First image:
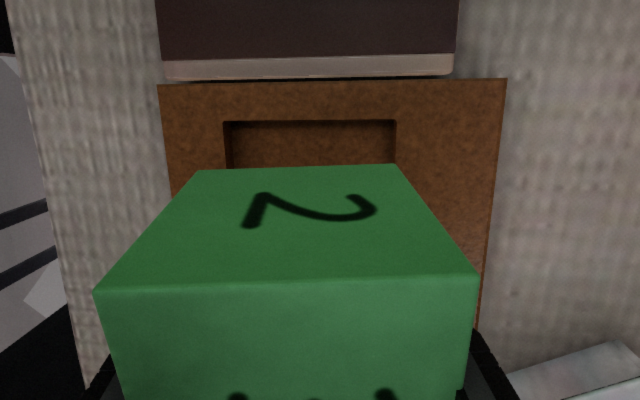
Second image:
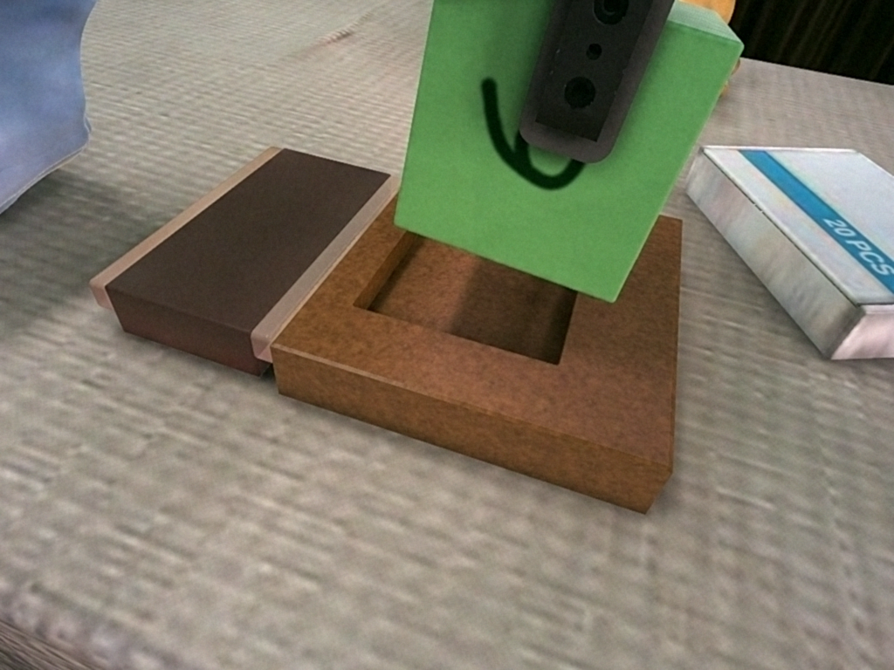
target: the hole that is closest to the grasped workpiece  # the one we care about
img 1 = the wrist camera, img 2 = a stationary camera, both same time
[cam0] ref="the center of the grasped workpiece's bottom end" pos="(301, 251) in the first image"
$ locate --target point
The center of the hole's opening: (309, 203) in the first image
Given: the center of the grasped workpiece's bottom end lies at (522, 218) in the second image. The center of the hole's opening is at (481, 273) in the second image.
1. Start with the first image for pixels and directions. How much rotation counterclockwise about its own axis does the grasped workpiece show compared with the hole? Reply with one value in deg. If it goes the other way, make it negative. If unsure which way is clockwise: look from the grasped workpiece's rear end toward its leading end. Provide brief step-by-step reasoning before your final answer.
Across its leading end, its midline runs from (210, 255) to (391, 248)
Matched to the hole, that would run from (210, 254) to (391, 248)
So it's rolled about 0°
Final answer: 0
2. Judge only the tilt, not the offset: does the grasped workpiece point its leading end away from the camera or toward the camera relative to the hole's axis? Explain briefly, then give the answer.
If it were straight, the grasped workpiece would be seen about 26° from end-on
It's seen about 30° from end-on
Its rear end leans 30 - 26 = 4° away from the camera, so its leading end points toward the camera
Final answer: toward
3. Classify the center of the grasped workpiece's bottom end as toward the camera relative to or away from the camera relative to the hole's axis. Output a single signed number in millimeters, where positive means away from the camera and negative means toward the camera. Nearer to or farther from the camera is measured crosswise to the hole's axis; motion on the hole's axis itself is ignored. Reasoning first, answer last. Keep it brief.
The first image: leading end at (301, 251), hole at (309, 203)
The second image: leading end at (522, 218), hole at (481, 273)
Let g be the gap along the axis, d the offset away from the first image's camera, and s the offset to the right in the first image
s ≈ 3.0 mm
In the first image it looks 17.6 mm out along the axis: 0.31 g + 0.95 d - 0.03 s = 17.6
In the second image it looks 19.4 mm out along the axis: 0.8 g - 0.3 d + 0.52 s = 19.4
Solving: g = 26.1 mm, d = 10.1 mm
Final answer: +10.1
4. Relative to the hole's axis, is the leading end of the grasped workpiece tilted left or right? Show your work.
Leading end at (301, 251)
50 mm back along its center line: (298, 358)
If it were straight, that would be at (273, 340)
The difference has a component of 30.0 px right
At about 4.21 px/mm, that's 30.0 / 4.21 = 7.1 mm
Its rear end leans asin(7.1 / 50) = 8° that way, so its leading end points left
Final answer: left
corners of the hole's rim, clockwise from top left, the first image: (222, 120), (397, 119), (390, 279), (235, 275)
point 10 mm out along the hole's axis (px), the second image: (485, 250)
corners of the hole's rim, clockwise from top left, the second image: (424, 205), (590, 246), (559, 366), (351, 305)
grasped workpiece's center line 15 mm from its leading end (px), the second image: (537, 175)
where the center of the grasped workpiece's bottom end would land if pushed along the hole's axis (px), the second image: (509, 281)
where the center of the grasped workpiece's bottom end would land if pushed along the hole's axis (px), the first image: (309, 226)
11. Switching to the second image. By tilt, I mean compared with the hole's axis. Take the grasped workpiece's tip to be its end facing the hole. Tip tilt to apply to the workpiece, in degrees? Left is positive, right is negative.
-7°
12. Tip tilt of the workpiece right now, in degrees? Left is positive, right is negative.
+7°
